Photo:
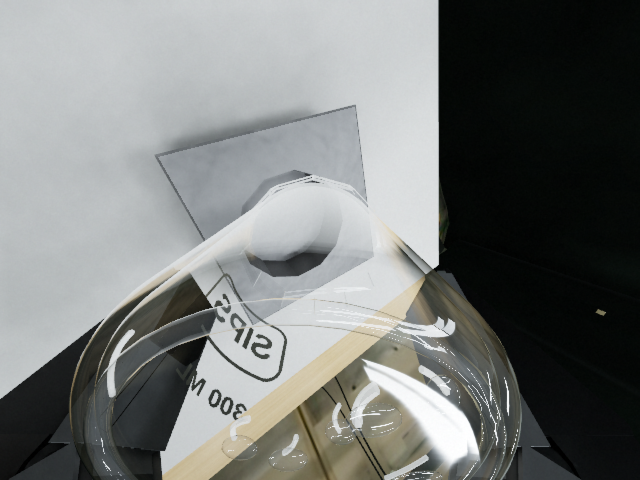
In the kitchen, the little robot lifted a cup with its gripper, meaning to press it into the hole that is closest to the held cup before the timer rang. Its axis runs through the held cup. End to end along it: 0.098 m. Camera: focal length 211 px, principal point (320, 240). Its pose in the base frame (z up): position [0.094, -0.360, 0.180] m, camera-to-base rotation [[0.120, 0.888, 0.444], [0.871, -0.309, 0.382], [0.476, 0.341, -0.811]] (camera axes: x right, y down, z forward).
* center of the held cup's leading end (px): (314, 243)
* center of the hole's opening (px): (296, 228)
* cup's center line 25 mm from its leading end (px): (312, 262)
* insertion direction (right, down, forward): [-0.48, -0.34, 0.81]
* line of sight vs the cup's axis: 21.2°
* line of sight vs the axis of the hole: 28.8°
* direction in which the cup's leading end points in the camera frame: [0.00, -0.35, 0.94]
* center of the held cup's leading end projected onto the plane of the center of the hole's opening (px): (295, 228)
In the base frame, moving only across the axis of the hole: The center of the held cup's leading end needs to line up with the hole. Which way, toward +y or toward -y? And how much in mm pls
1 mm +y
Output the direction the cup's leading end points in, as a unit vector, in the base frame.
[0.11, 0.46, -0.88]
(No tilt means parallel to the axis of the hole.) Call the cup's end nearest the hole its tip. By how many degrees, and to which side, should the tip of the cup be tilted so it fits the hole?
28.4° to the left
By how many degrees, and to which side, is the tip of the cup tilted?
28.4° to the right
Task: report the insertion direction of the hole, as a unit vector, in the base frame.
[0.00, 0.00, -1.00]
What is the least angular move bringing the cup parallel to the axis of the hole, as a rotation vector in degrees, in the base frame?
[-28, 6, 0]
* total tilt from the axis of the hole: 28.5°
